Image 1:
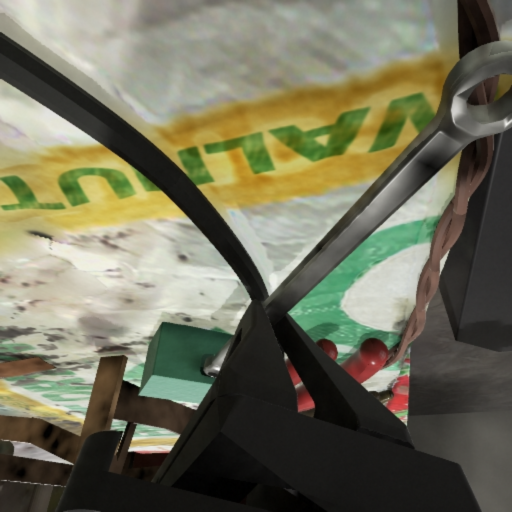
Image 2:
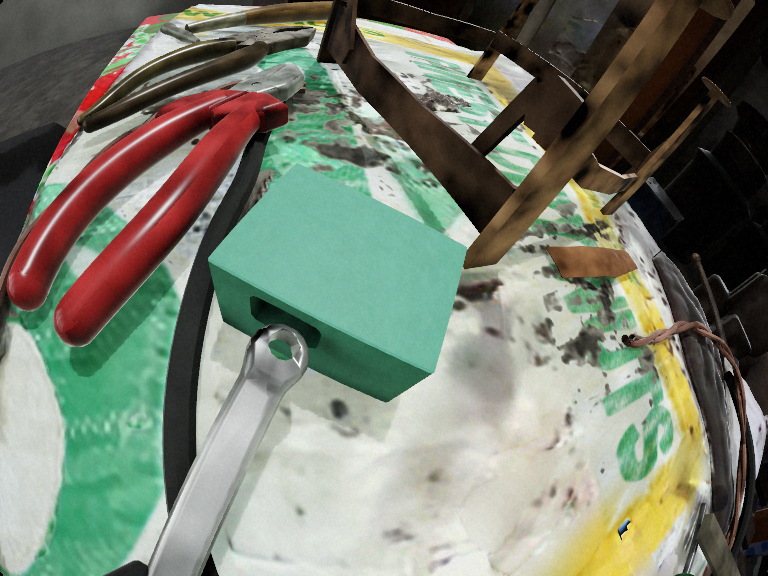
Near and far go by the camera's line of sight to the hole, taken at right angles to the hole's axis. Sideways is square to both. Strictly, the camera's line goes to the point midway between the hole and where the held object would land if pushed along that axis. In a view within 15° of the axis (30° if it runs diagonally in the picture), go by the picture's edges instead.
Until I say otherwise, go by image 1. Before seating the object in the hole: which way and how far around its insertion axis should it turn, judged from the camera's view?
counterclockwise 10°
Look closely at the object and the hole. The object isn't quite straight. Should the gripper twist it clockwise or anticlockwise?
anticlockwise
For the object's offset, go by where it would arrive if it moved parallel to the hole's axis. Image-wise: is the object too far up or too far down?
Too far down
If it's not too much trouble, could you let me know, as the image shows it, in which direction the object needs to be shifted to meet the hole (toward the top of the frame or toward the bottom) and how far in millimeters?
Toward the top of the frame, 3.9 mm
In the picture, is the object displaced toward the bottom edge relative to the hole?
Yes
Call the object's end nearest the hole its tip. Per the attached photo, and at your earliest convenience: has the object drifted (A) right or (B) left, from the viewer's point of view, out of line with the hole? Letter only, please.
B
